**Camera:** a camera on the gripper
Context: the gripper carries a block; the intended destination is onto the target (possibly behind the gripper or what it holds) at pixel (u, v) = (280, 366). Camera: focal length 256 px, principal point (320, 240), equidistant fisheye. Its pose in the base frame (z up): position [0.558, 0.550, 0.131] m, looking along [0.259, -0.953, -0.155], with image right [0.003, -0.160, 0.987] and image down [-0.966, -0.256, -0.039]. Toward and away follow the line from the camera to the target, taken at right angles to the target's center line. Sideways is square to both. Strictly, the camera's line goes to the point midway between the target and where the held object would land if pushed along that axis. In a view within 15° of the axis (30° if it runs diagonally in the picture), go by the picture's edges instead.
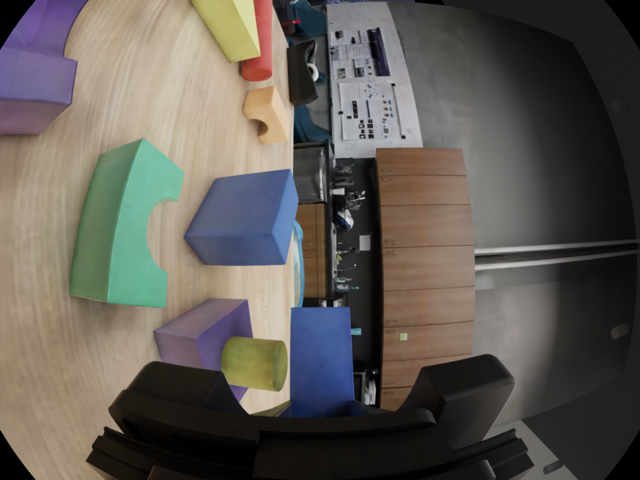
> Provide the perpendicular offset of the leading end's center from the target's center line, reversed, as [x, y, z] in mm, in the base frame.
[2.8, 2.6, 0.0]
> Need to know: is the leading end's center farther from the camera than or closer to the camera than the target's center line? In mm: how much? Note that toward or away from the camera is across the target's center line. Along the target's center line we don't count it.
Hard to tell from this view: somewhere between 1.0 mm closer and 10.0 mm farther. A closer look or another angle would help.
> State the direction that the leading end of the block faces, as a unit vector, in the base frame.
[-0.02, 0.17, -0.99]
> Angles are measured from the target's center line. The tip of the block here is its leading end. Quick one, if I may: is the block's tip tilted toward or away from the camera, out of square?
Toward
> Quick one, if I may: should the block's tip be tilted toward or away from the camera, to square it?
Away
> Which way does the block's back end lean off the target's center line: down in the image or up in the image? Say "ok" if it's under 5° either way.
ok
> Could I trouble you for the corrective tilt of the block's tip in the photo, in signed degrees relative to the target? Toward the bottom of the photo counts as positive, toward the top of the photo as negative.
-3°
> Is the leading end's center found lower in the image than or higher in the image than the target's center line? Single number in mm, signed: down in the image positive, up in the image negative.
2.1
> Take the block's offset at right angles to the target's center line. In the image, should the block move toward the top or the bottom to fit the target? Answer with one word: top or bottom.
top
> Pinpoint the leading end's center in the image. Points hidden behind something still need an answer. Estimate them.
(295, 370)
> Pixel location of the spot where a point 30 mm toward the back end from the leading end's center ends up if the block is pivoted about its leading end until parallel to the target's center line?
(337, 372)
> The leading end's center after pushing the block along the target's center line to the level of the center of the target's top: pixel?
(281, 369)
